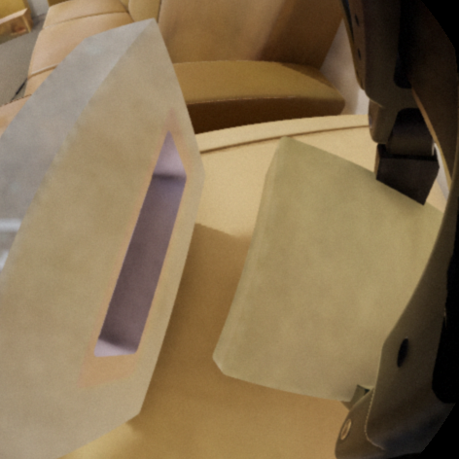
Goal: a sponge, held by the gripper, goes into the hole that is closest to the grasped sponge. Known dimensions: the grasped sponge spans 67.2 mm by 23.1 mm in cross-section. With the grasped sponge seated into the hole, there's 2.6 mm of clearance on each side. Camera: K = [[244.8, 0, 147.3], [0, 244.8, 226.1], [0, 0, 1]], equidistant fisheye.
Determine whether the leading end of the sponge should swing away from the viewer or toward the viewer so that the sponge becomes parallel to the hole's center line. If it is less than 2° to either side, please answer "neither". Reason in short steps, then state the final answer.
If it were straight, the sponge would be seen about 90° from end-on
It's seen about 98° from end-on
Its tail end leans 98 - 90 = 8° away from the viewer, so its leading end points toward the viewer
Final answer: Away
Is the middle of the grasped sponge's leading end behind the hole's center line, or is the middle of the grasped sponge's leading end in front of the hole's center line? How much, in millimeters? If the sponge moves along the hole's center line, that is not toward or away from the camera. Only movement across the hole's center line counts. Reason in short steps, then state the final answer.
Leading end at (254, 245), hole at (152, 243)
Gap along the axis ≈ 30.9 mm
Pushed straight in, it lands at (152, 231)
Its miss has a component of 1.6 px toward the viewer
Scale that way ≈ 1.29 px/mm
Offset = 1.6 / 1.29 = 1.2 mm
Final answer: 1.2 mm in front
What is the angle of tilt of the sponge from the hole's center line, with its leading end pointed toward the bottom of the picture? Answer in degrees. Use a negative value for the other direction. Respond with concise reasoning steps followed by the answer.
Leading end at (254, 245)
50 mm back along its center line: (386, 291)
If it were straight, that would be at (405, 266)
The difference has a component of 27.7 px toward the bottom of the picture
At about 3.34 px/mm, that's 27.7 / 3.34 = 8.3 mm
Its tail end leans asin(8.3 / 50) = 10° that way, so its leading end points toward the top of the picture
Final answer: -10
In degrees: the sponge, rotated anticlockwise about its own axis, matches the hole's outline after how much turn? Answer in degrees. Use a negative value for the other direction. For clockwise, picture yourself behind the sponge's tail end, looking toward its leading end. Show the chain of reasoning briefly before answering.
Across its leading end, its midline runs from (213, 365) to (272, 155)
Matched to the hole, that would run from (213, 365) to (272, 155)
So it's rolled about 0°
Final answer: 0
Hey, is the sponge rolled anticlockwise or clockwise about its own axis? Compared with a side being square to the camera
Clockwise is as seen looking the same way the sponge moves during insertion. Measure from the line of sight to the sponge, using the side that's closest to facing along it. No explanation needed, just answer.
Clockwise
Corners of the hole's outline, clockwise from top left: (168, 127), (187, 176), (136, 353), (92, 357)
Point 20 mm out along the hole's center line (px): (215, 253)
